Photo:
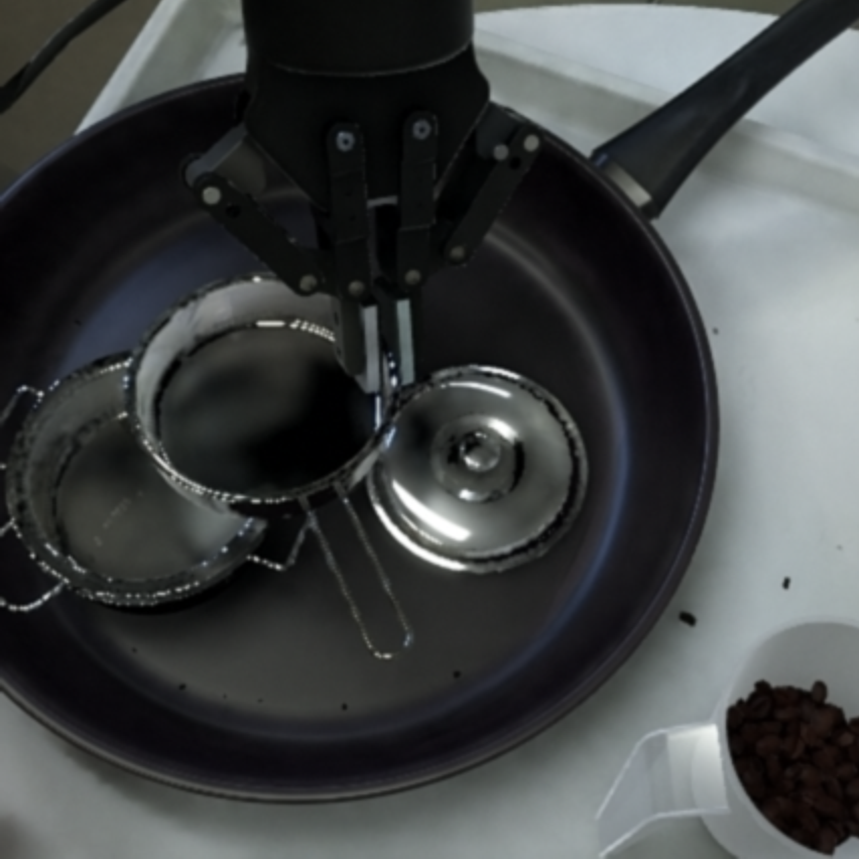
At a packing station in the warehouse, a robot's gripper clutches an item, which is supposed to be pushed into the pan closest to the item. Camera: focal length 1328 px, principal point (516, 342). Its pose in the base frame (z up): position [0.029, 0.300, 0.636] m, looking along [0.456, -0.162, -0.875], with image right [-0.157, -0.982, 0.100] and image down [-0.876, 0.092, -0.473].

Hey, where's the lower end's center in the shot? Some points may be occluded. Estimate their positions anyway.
(269, 415)

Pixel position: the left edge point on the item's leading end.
(150, 428)

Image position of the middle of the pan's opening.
(320, 381)

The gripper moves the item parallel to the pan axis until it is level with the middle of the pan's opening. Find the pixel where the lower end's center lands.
(270, 422)

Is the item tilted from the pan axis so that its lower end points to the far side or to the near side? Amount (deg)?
Near side, 6°

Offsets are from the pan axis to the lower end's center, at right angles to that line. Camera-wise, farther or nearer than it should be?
Nearer

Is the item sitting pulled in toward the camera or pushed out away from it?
Pulled in toward the camera, 14.8 mm.

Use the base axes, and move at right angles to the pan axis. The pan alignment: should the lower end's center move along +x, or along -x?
+x

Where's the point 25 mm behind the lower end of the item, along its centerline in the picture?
(264, 379)

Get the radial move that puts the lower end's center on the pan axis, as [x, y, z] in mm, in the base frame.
[15.1, -20.0, 0.0]

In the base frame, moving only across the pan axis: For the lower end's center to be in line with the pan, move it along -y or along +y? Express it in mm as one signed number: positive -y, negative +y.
20.0

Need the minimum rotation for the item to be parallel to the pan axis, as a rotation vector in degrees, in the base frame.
[0, -6, 0]

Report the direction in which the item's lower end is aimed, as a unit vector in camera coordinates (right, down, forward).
[-0.08, 0.56, 0.82]

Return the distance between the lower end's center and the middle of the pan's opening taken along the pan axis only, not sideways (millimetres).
6.0 mm
